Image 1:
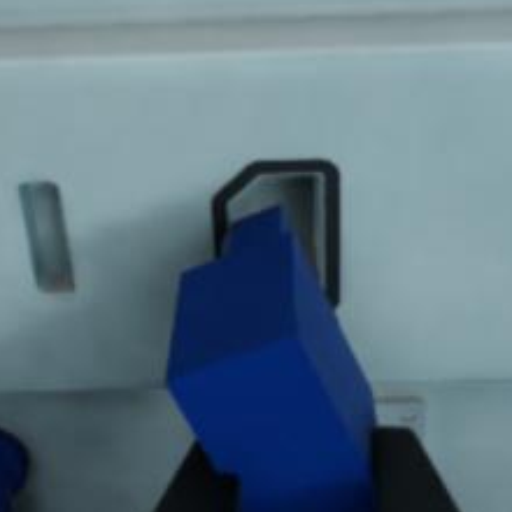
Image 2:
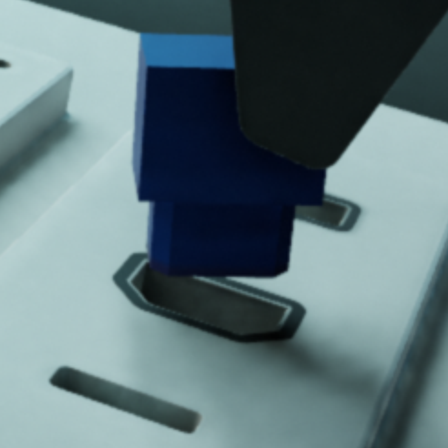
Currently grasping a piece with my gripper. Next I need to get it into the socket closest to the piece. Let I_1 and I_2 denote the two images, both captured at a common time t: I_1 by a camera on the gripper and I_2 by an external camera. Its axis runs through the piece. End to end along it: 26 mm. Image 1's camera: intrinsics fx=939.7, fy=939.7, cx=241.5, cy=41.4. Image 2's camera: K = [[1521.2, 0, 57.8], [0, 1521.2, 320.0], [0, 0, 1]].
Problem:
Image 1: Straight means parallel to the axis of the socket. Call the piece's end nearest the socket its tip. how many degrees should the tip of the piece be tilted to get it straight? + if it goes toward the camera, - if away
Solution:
+8°
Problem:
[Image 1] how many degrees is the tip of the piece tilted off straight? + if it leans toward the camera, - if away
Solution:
-8°
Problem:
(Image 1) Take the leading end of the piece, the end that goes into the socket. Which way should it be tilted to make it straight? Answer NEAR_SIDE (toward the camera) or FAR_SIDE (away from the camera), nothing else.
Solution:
NEAR_SIDE
